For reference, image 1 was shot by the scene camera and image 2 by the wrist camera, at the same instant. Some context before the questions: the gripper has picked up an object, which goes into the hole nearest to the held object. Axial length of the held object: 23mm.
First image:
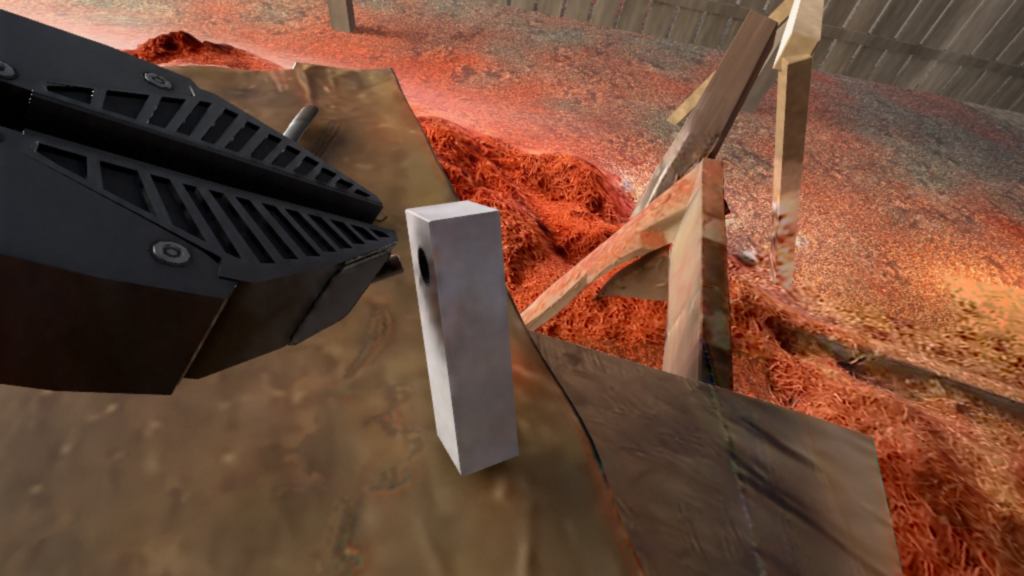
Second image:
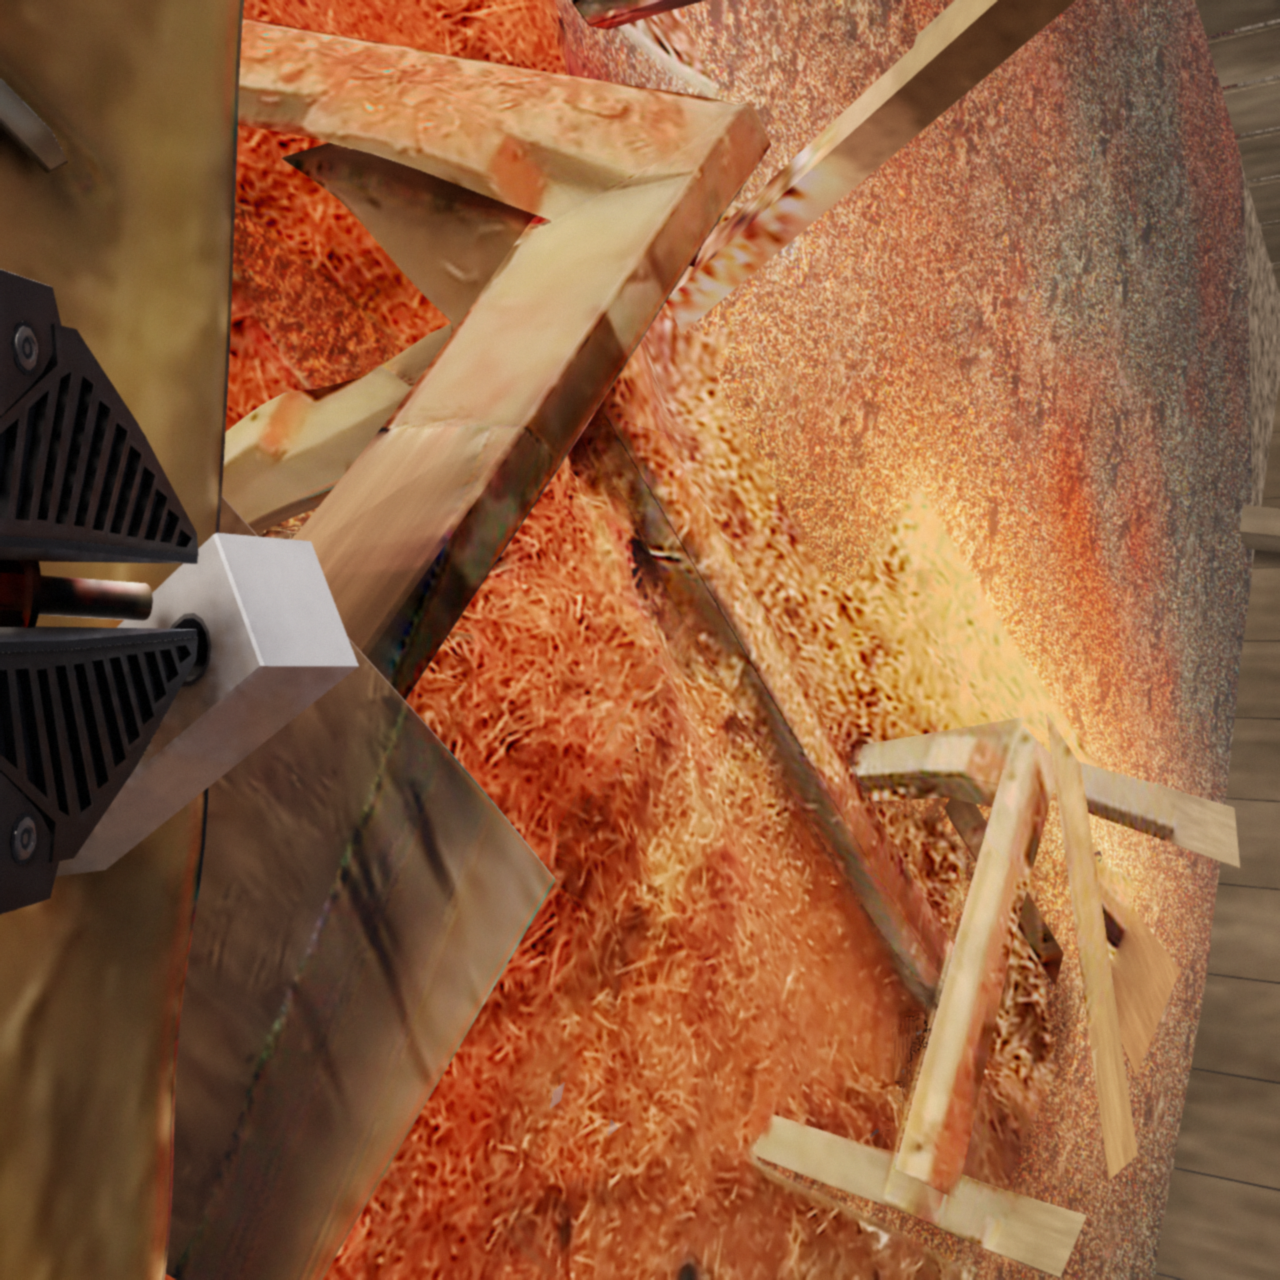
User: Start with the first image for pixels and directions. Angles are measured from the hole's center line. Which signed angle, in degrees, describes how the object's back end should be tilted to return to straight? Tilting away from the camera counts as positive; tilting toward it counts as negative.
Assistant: -12°
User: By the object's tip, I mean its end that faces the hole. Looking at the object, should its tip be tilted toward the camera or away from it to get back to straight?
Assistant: away
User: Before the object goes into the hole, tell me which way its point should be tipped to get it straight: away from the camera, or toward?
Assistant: Away
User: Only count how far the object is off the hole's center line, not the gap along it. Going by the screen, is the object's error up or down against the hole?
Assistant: The error is up on the screen.
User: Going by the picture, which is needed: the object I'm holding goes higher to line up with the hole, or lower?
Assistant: lower
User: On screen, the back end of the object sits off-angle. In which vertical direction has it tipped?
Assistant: Down
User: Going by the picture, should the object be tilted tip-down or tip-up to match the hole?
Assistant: tip-down
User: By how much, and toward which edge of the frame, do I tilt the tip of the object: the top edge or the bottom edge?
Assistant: 10° toward the bottom edge
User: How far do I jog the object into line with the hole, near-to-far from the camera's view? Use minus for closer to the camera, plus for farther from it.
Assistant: -8.1 mm
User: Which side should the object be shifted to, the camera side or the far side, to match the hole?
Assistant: The camera side, 8.1 mm.
